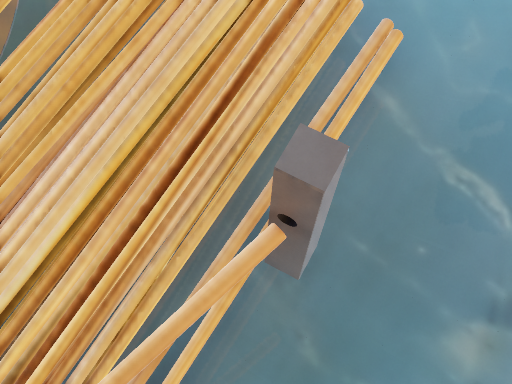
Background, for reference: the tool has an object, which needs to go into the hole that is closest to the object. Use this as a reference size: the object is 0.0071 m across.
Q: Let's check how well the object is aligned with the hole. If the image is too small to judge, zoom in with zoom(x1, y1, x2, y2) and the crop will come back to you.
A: zoom(210, 190, 320, 300)
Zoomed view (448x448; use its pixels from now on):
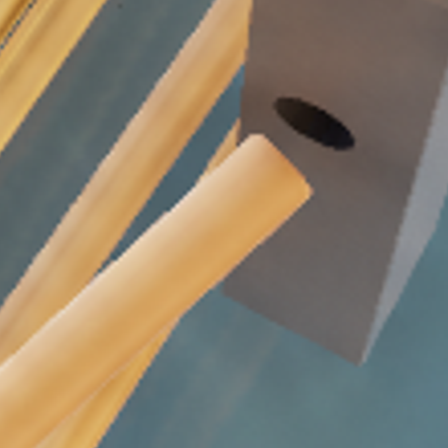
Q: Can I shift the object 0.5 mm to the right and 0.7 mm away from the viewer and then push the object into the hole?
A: No. That move goes the wrong way. Tilt the object's back end 17.9 degrees to the right and 14.4 degrees toward the viewer, pivoting on its leading end. Shift the object 0.5 mm to the right and 0.7 mm toward the viewer. Then guide it straight in.
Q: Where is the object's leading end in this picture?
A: (285, 162)
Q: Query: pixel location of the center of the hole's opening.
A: (314, 123)
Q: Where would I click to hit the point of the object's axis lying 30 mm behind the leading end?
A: (23, 403)
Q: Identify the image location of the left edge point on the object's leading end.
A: (256, 131)
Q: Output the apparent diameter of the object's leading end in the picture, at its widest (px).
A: 83 px
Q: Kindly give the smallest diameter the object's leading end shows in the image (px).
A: 7 px
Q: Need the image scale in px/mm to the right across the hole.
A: 11.7
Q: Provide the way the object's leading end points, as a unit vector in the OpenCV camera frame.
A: [0.74, -0.67, 0.10]
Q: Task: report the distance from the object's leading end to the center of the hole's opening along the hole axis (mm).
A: 4.1 mm
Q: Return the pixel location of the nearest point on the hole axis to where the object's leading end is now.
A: (292, 162)
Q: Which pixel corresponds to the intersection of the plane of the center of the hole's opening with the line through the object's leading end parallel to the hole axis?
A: (307, 123)
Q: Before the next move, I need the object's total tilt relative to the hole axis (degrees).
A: 22.8 degrees
